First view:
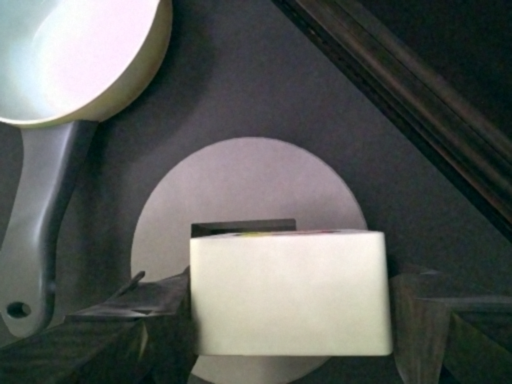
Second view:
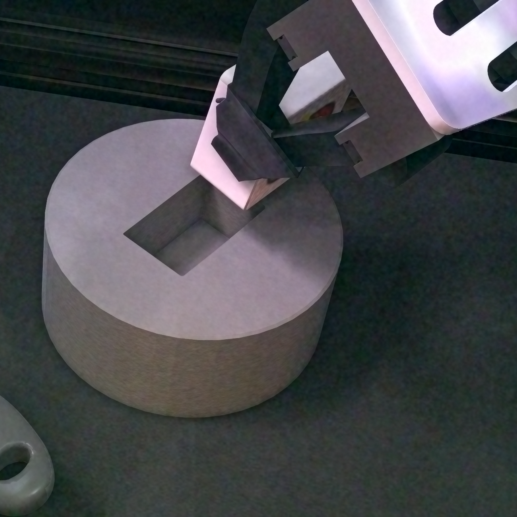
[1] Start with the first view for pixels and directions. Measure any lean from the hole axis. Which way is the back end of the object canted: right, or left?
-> It's canted right.
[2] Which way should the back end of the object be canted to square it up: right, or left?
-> It should be canted left.
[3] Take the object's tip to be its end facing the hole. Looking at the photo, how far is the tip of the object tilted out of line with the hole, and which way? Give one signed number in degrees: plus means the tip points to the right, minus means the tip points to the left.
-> -5°
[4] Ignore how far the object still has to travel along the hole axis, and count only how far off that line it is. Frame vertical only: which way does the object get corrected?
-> Toward the top
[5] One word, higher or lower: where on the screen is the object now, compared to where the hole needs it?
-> lower
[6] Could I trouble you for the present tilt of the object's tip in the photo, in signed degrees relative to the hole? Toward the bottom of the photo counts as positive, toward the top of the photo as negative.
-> -7°
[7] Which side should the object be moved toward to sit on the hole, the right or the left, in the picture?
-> left
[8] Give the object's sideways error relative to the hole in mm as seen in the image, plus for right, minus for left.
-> +18.2 mm
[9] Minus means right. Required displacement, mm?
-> 18.2 mm
